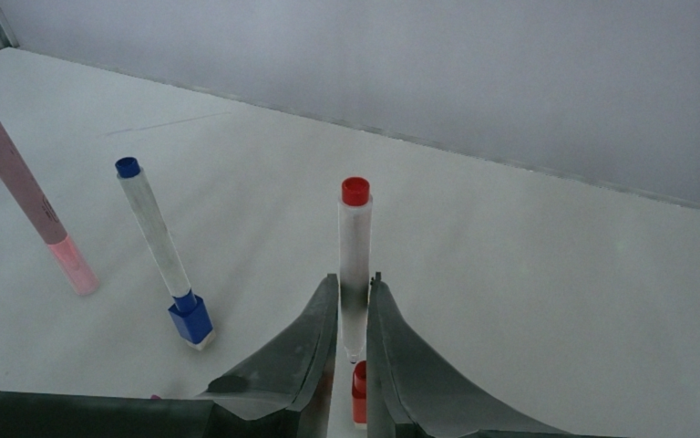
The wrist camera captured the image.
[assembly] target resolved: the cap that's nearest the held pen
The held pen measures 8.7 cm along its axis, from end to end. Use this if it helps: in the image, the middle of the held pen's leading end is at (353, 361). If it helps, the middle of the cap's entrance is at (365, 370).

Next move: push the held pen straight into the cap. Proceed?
Not yet. Shift the held pen 4.8 mm right and 2.1 mm to the near side. Then guide it straight in.
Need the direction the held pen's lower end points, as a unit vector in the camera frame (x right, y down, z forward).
[0.00, 0.75, 0.66]
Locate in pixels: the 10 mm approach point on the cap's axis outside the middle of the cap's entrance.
(366, 356)
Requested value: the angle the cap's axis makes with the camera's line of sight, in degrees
29.3°
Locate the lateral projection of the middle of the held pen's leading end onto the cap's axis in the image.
(365, 366)
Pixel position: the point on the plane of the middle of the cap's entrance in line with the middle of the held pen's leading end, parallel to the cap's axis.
(353, 365)
